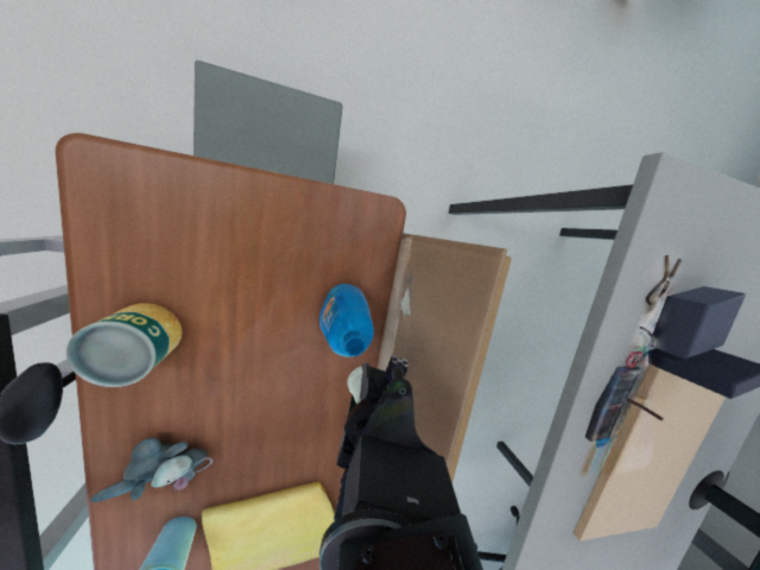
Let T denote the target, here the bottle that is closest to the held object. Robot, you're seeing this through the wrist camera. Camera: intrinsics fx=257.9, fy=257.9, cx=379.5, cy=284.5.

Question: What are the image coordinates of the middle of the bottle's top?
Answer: (355, 346)

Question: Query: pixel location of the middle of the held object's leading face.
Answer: (363, 378)

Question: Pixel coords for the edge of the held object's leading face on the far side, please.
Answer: (367, 390)

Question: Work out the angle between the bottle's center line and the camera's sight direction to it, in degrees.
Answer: 29

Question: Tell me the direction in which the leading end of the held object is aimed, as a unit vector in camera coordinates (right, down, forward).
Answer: [-0.28, -0.30, 0.91]

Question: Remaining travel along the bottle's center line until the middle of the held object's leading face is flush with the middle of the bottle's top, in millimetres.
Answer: 30.5 mm

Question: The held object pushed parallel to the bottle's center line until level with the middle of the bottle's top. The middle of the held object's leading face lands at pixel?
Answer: (356, 359)

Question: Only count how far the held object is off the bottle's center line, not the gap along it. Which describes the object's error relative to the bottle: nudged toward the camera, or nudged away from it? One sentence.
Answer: It's nudged away from the camera.

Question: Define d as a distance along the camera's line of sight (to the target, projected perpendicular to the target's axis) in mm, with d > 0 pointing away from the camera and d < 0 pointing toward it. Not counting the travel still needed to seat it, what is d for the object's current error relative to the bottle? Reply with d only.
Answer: 13.4
